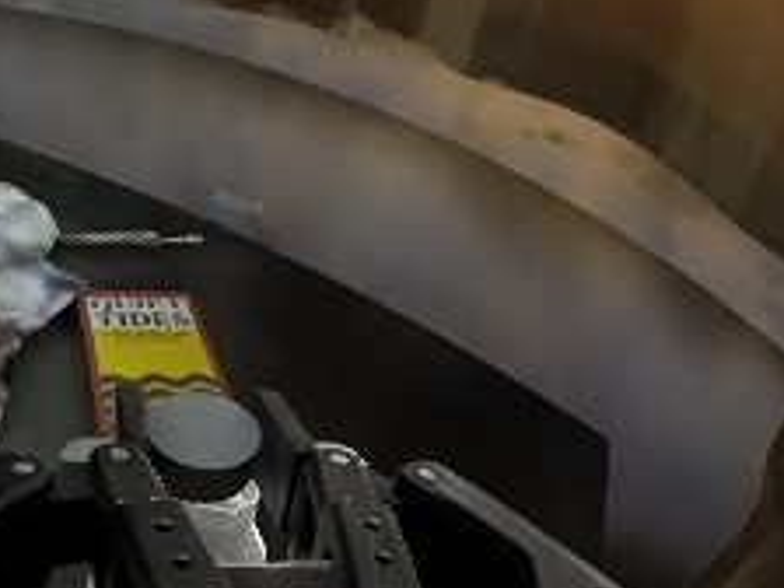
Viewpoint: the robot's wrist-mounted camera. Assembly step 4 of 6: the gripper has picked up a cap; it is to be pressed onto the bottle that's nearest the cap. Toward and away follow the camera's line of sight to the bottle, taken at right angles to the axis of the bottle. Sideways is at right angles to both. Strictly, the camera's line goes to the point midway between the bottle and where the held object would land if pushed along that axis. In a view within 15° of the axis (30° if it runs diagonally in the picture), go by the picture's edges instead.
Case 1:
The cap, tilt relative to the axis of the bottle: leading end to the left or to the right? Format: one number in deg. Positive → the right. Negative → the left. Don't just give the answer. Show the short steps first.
Leading end at (197, 462)
10 mm back along its center line: (202, 434)
If it were straight, that would be at (205, 436)
The difference has a component of 3.3 px to the left
At about 3.92 px/mm, that's 3.3 / 3.92 = 0.8 mm
Its tail end leans asin(0.8 / 10) = 5° that way, so its leading end points to the right
Answer: 5
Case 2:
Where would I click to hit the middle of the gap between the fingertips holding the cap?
(195, 419)
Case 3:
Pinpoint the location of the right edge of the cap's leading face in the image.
(251, 476)
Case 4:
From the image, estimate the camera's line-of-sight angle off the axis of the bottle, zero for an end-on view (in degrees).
44
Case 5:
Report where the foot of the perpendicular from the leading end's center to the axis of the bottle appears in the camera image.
(222, 467)
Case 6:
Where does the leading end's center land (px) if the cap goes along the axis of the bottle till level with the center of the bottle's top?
(193, 472)
